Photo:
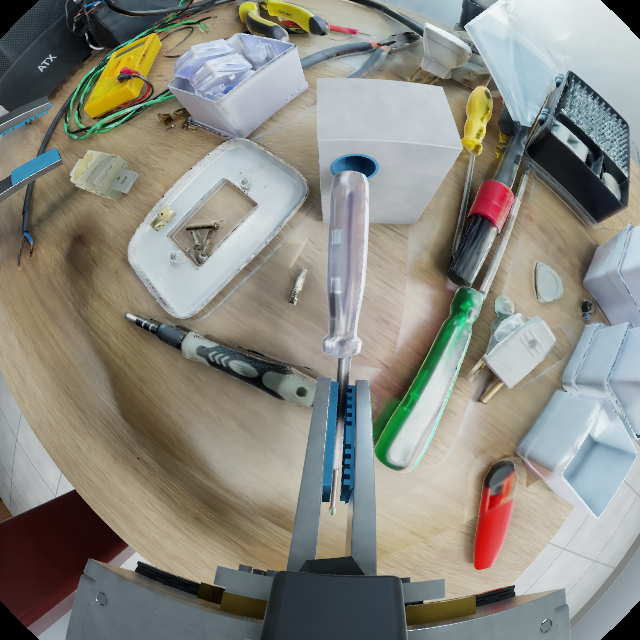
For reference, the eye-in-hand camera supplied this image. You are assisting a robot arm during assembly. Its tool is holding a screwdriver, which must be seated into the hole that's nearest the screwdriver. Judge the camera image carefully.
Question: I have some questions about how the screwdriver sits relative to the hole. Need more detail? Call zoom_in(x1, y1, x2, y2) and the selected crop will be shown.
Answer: zoom_in(280, 110, 510, 340)
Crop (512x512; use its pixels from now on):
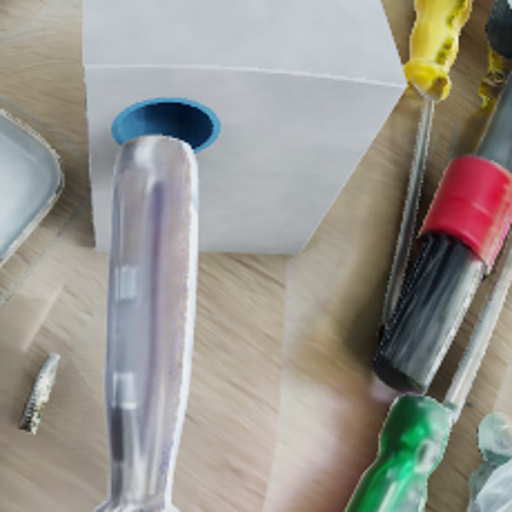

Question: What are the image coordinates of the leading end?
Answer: [156, 144]

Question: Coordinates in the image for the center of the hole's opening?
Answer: [166, 129]

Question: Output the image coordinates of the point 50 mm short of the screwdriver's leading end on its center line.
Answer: [147, 386]

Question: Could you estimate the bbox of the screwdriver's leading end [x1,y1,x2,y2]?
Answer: [120, 129, 192, 157]

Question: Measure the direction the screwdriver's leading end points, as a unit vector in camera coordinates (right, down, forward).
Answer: [0.05, -0.99, -0.09]

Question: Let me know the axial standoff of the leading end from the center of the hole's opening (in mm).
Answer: 4 mm

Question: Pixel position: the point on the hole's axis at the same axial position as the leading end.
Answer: [167, 143]

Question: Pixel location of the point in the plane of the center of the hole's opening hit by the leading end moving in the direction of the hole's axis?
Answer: [155, 130]

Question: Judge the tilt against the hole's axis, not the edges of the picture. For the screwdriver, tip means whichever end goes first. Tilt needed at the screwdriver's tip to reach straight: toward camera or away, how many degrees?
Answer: Away, 10°

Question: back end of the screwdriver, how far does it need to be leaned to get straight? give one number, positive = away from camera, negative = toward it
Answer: -10°

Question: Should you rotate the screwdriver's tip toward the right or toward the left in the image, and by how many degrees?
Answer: Toward the left, 5°
